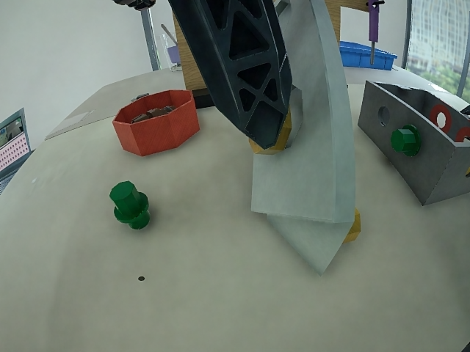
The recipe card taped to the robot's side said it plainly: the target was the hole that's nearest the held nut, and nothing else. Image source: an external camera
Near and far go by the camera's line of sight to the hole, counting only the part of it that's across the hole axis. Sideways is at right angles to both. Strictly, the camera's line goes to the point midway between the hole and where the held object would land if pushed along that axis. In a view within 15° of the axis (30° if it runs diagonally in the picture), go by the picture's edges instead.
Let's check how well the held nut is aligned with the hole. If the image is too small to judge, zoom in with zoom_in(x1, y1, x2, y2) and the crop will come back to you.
zoom_in(180, 60, 330, 210)
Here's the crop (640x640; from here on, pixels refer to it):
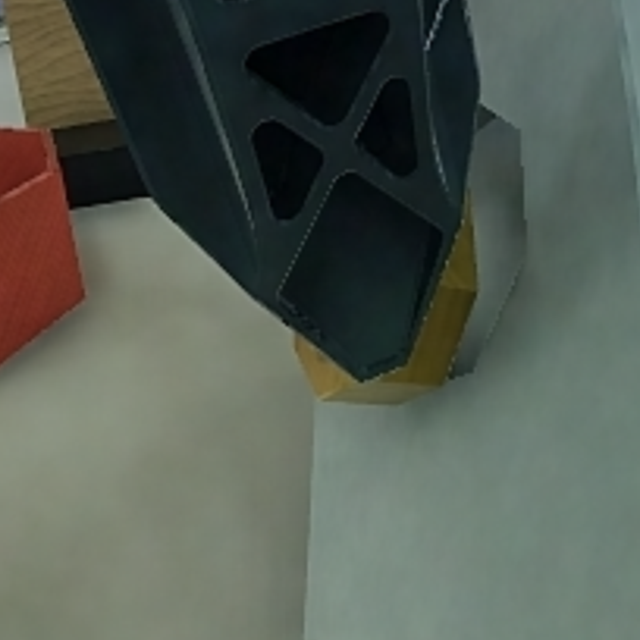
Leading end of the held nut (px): (415, 280)
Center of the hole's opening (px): (437, 244)
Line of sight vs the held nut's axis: 64°
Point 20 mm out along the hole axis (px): (271, 206)
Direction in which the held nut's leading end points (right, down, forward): [0.96, 0.03, 0.27]
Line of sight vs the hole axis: 61°
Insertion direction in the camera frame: [0.94, 0.09, 0.32]
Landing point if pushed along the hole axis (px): (427, 282)
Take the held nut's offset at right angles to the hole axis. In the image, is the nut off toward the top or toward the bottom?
Bottom
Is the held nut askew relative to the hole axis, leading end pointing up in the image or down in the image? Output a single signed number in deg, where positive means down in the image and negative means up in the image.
-5
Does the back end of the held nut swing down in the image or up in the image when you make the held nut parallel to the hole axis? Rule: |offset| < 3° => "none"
Up
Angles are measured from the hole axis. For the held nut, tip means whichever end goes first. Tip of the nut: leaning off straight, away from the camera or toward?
Toward
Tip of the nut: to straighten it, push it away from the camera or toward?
Away
